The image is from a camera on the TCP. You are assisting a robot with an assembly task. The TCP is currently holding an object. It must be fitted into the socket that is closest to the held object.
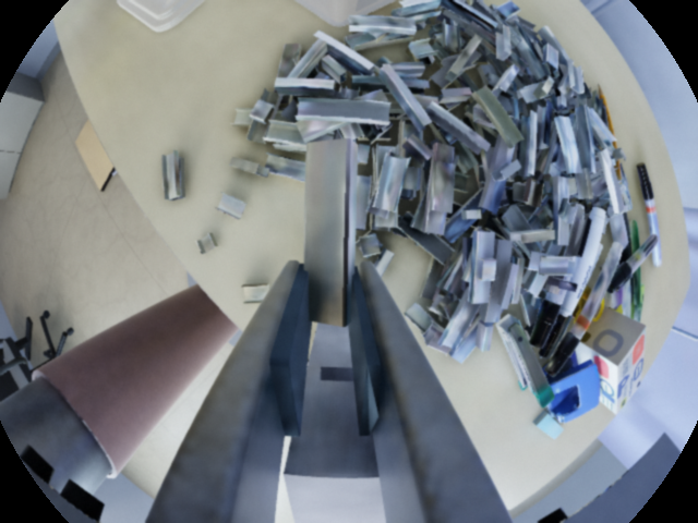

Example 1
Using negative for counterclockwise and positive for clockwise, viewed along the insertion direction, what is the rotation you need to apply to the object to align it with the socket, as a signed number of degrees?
-21°
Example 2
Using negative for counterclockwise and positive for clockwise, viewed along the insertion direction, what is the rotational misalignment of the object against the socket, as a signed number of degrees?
+21°
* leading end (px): (328, 319)
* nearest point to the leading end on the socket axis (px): (344, 318)
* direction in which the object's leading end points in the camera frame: [-0.02, 0.99, 0.15]
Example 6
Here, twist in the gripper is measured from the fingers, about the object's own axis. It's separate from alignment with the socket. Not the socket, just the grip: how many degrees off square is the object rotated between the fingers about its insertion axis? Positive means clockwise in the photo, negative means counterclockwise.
24°
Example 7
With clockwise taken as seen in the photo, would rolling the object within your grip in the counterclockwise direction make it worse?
No
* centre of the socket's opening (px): (342, 374)
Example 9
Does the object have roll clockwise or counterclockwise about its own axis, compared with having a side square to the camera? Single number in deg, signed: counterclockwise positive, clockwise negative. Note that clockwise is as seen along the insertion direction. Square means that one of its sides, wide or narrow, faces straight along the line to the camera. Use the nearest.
-24
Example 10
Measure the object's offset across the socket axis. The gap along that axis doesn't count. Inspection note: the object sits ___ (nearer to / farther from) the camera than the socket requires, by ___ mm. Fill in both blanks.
Nearer to, 1.5 mm
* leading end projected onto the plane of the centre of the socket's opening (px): (327, 376)
